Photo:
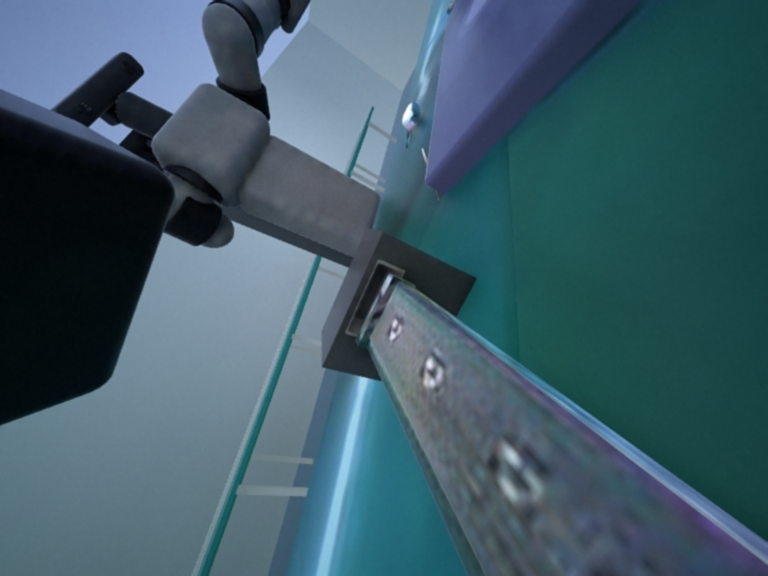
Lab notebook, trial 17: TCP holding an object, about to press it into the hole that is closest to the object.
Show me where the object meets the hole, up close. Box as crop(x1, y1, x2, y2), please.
crop(190, 120, 610, 540)
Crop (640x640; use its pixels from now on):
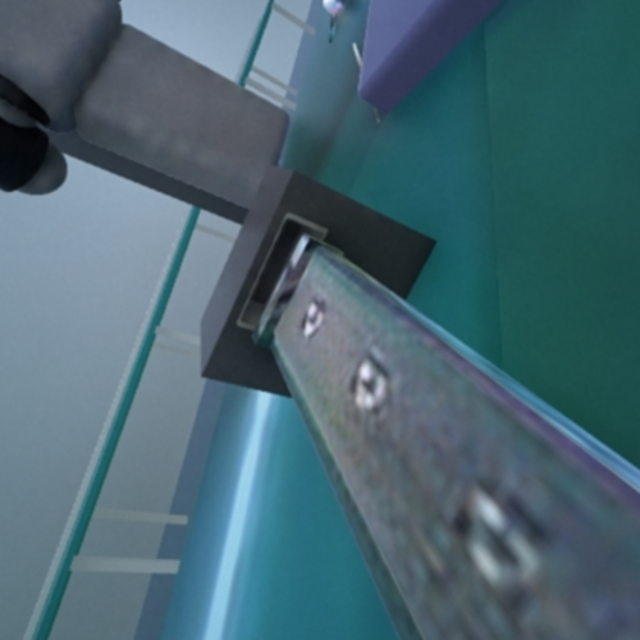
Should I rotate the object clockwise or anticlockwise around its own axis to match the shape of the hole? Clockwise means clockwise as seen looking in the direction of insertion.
Anticlockwise
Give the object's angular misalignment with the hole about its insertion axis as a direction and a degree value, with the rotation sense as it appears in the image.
clockwise 2 deg
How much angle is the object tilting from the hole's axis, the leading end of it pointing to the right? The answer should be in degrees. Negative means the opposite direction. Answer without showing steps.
-3
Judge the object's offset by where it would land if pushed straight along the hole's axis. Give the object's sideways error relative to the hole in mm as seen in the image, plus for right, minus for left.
+2.9 mm
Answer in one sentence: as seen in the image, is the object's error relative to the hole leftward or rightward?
Its error is rightward.
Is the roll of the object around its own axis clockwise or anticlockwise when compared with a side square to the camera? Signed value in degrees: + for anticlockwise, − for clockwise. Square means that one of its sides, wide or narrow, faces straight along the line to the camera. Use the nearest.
+29
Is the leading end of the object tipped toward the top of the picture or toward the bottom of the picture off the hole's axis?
Up
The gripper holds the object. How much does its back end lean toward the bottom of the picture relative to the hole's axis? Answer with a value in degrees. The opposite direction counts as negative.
+2
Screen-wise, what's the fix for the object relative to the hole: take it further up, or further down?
Take it further up on the screen.
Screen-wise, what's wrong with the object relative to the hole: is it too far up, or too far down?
It's too far down on the screen.
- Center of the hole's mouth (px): (281, 277)
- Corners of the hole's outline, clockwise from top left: (286, 217), (324, 233), (277, 332), (239, 321)
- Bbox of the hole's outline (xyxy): [239, 217, 324, 332]
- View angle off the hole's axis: 24°
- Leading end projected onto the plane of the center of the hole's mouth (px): (289, 285)
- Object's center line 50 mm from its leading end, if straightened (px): (353, 383)
